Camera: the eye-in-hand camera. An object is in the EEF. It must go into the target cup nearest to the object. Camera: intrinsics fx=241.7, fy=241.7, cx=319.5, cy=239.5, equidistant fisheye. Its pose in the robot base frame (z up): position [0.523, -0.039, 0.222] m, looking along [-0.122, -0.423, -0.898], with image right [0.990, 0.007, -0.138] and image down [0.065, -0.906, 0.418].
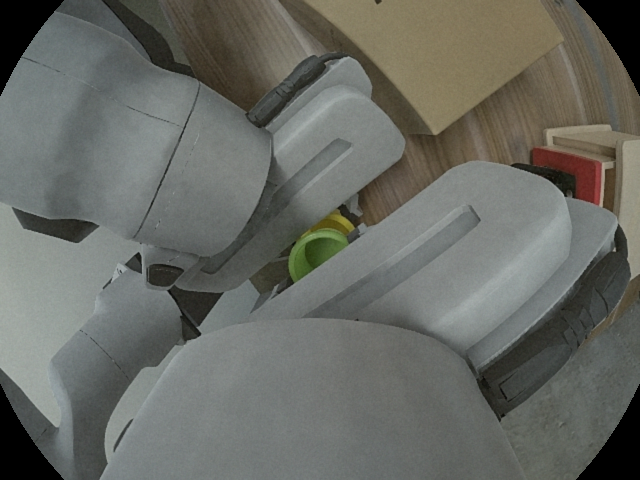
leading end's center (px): [327, 251]
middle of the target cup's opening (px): [326, 243]
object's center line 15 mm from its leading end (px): [326, 257]
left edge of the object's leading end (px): [304, 245]
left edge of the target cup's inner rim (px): [301, 237]
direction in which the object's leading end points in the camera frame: [0.08, -0.25, 0.97]
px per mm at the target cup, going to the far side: 1.0
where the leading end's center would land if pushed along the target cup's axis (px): [328, 246]
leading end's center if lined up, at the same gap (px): [325, 248]
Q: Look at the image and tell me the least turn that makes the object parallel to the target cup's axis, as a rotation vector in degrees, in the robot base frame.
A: [11, -3, 0]
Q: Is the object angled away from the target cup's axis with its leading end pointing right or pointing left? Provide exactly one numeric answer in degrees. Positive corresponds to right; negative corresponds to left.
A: -0.9
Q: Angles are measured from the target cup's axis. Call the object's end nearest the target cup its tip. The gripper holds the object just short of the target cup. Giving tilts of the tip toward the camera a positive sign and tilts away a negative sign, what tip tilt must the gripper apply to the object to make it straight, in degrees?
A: +11.1°
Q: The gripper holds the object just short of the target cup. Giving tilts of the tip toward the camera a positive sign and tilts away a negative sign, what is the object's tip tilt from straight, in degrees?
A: -11.1°
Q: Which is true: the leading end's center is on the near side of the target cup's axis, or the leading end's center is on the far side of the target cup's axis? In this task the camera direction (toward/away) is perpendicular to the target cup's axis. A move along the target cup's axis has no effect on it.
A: far side
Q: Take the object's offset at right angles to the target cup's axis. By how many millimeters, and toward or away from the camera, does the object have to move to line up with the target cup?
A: 2.1 mm toward the camera.
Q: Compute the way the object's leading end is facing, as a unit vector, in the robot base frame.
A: [-0.05, -0.18, -0.98]
